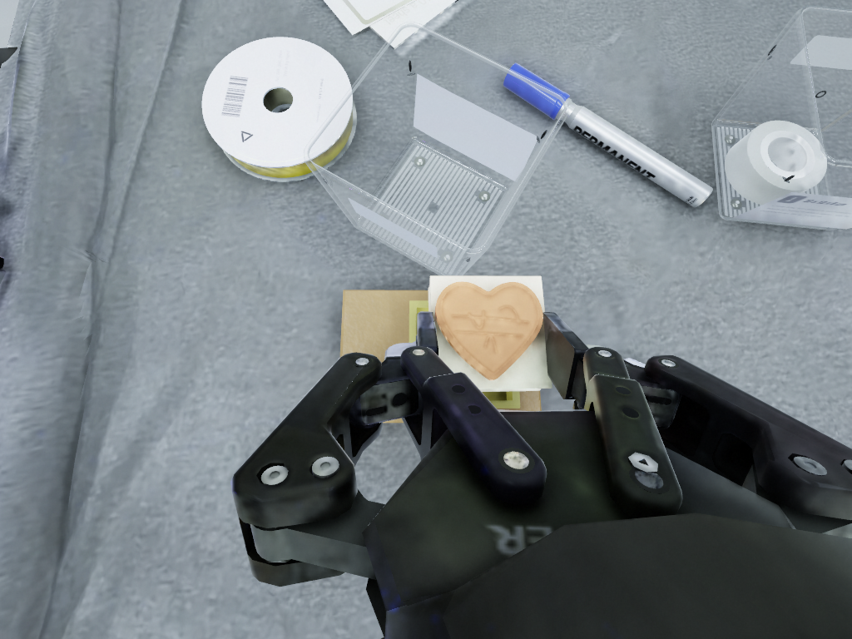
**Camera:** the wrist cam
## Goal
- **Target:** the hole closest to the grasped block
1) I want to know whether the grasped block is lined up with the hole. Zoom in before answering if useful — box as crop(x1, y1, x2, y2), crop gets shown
crop(370, 250, 560, 440)
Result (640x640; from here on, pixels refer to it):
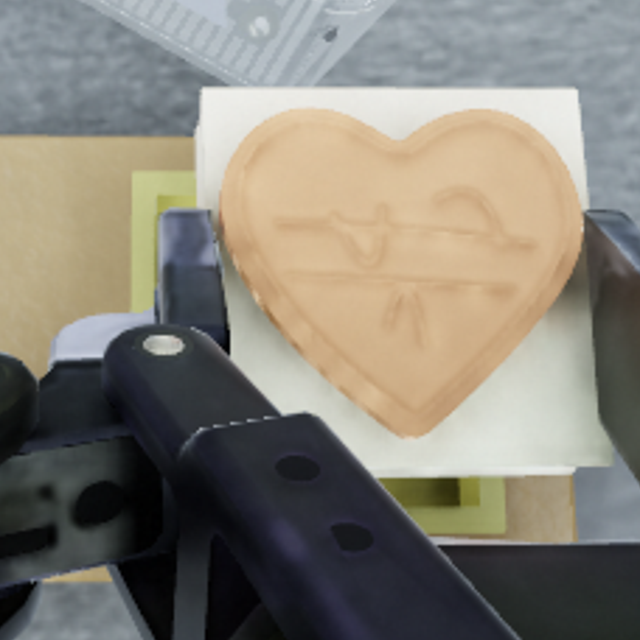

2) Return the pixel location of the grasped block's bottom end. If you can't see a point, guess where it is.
(376, 297)

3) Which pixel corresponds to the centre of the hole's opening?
(314, 347)

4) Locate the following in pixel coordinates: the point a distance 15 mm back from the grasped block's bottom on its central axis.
(397, 274)

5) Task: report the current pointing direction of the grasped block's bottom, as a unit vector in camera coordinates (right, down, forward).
[-0.04, 0.26, 0.97]

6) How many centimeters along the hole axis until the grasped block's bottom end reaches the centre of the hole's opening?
Unclear when looking along the axis: probably 0.8 to 3 cm. A look from the side would settle it.

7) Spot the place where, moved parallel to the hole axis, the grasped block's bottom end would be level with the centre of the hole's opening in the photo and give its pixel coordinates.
(348, 326)

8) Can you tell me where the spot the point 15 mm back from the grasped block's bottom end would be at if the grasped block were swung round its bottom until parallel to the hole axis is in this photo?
(396, 278)

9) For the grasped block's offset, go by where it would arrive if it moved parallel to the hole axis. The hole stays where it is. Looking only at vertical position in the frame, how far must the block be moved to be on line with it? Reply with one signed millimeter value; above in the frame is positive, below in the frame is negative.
-3 mm

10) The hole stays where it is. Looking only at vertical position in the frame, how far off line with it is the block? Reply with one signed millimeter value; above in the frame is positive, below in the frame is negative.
+3 mm

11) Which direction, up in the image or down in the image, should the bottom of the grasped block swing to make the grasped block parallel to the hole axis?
up

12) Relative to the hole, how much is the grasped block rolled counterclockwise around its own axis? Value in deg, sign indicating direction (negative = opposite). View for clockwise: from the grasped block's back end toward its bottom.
0.6

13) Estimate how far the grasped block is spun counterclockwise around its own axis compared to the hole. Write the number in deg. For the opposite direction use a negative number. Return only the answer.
0.6

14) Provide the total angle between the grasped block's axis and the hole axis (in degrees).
2.3
